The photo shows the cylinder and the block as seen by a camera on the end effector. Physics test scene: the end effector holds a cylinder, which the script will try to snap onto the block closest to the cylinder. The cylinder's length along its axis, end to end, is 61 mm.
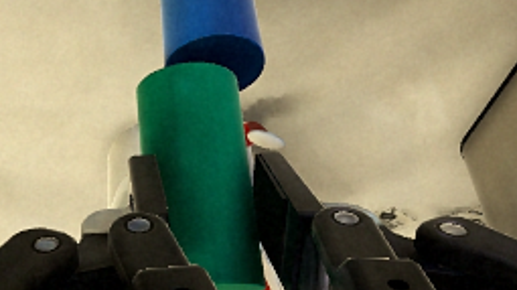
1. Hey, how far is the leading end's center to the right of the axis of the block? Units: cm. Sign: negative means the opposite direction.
-0.9
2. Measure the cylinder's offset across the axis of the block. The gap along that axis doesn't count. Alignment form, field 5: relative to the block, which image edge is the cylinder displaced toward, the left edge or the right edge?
Left edge
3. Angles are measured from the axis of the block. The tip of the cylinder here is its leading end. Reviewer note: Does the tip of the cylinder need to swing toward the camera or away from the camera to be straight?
The tip needs to swing 11.2° away from the camera.
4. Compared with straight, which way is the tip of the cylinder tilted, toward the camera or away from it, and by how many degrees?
Toward the camera, 11.2°
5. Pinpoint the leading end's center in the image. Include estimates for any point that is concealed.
(186, 86)
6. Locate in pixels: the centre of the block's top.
(214, 69)
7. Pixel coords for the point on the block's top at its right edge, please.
(265, 62)
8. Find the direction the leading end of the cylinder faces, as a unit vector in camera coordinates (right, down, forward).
[-0.05, -0.93, 0.35]
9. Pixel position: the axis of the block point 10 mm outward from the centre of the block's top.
(217, 96)
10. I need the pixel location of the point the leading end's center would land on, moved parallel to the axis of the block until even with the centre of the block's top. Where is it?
(184, 72)
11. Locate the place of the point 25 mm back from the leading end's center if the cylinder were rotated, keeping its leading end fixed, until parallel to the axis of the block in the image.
(192, 158)
